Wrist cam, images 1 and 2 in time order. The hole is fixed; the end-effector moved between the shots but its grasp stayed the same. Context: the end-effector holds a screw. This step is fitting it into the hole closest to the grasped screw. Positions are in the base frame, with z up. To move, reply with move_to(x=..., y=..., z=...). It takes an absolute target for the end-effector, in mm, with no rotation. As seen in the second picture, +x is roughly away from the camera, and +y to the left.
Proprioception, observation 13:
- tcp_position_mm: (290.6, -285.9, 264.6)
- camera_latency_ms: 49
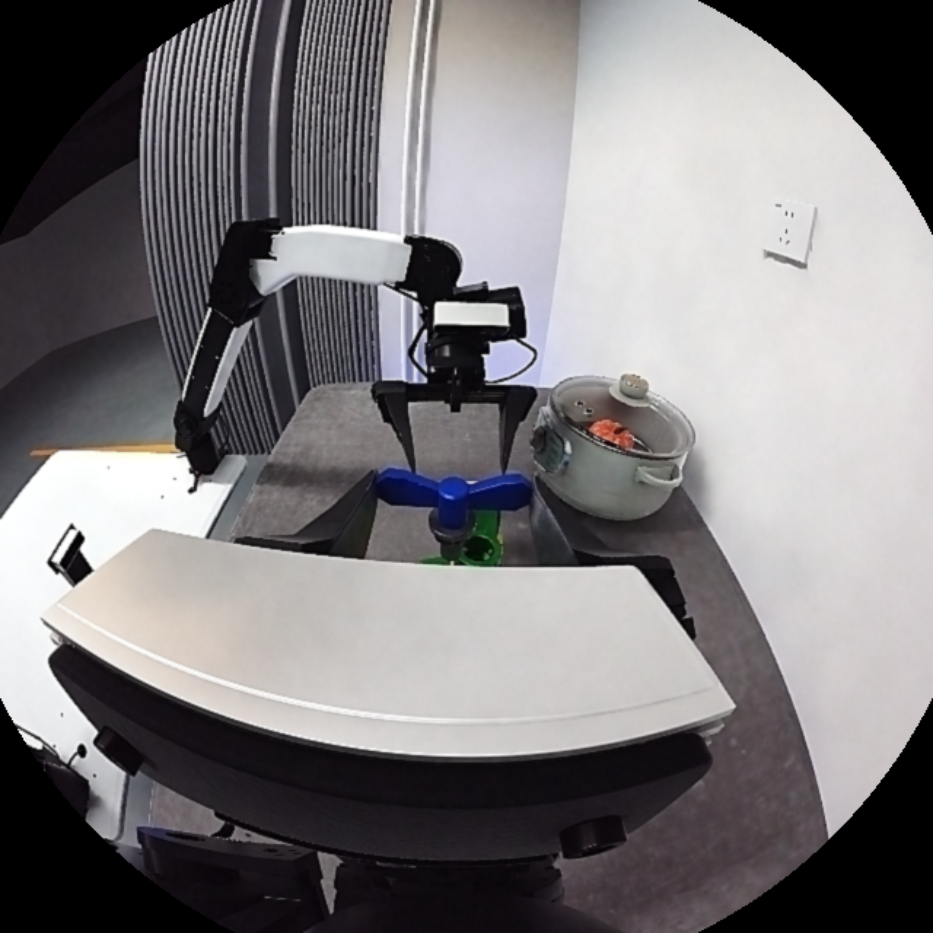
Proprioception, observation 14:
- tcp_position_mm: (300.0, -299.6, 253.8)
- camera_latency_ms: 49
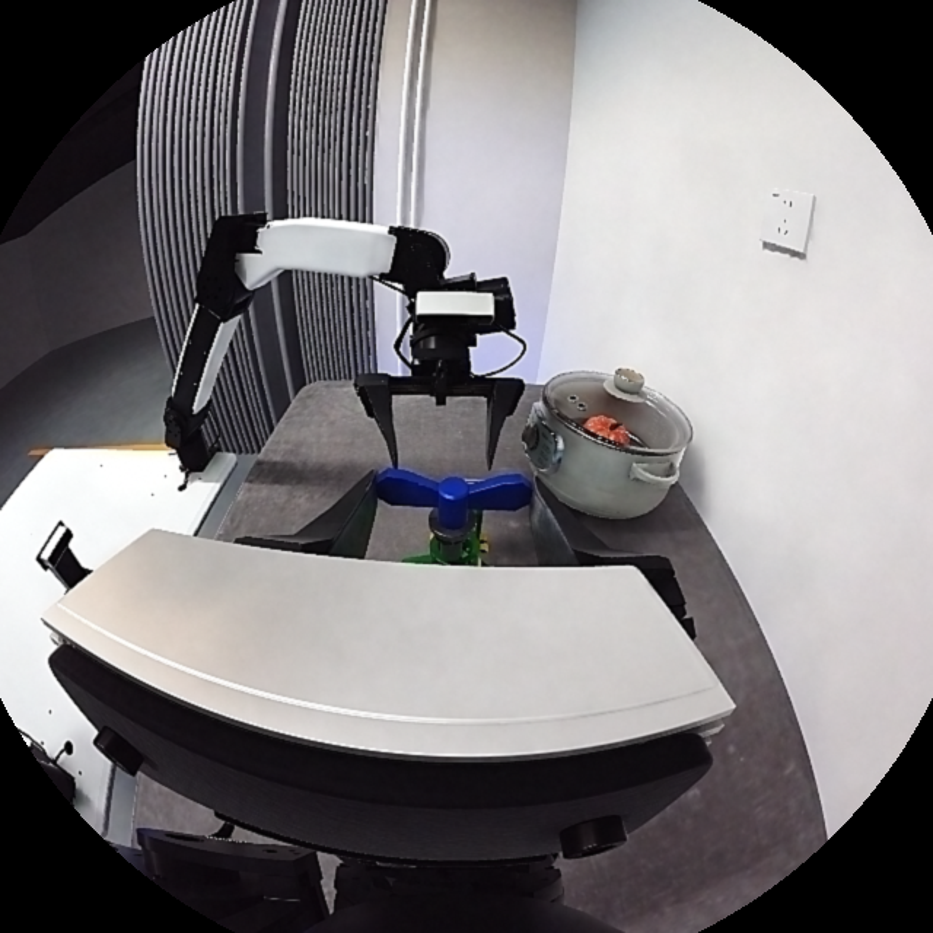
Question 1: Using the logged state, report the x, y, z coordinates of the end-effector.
(300.0, -299.6, 253.8)
